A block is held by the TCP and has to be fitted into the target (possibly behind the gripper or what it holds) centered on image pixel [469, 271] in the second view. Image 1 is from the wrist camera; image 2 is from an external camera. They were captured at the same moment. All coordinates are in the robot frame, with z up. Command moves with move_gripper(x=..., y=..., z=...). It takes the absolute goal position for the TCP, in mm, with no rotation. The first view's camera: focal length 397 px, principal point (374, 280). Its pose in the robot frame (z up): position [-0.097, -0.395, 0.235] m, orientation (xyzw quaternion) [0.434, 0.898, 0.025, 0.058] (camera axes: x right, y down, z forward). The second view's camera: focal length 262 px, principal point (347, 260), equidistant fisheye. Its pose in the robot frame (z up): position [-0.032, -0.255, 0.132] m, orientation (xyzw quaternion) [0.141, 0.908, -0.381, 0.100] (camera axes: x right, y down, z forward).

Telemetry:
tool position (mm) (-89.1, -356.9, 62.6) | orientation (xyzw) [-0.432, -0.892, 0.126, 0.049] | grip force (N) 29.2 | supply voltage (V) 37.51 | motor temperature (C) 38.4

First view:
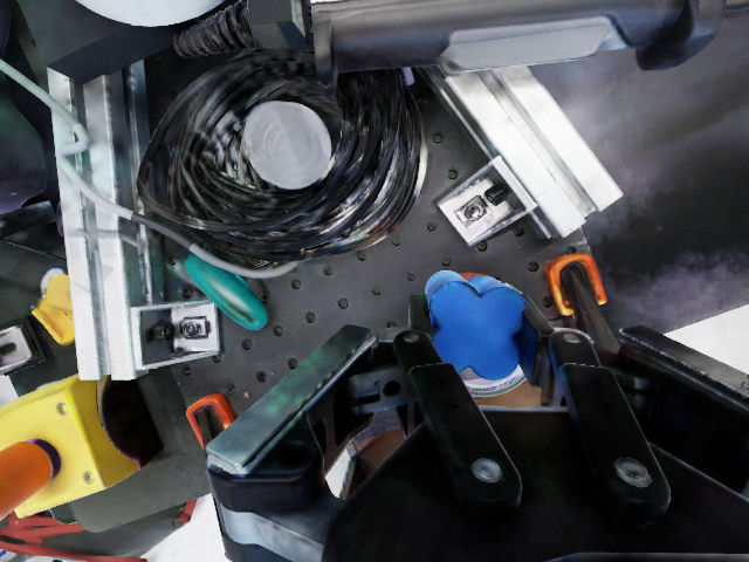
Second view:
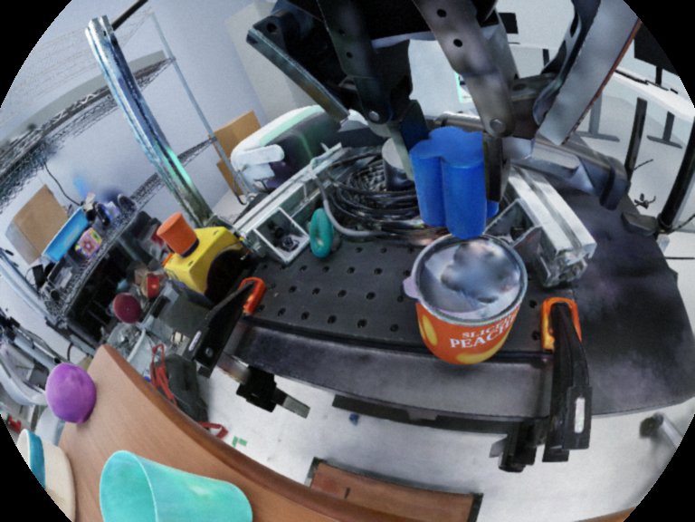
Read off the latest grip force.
29.2 N

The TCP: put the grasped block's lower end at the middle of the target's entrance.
move_gripper(x=-83.0, y=-333.8, z=40.0)

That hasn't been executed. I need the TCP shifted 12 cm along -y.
move_gripper(x=-89.1, y=-476.9, z=62.6)
